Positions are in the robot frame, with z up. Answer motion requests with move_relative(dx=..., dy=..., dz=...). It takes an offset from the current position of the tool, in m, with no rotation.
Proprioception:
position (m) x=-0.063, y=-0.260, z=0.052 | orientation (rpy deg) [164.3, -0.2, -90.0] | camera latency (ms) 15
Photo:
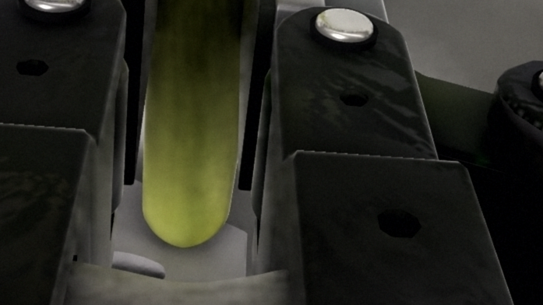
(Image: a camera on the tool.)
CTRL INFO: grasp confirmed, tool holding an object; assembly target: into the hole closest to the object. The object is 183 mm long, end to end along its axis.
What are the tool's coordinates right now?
x=-0.063, y=-0.260, z=0.052
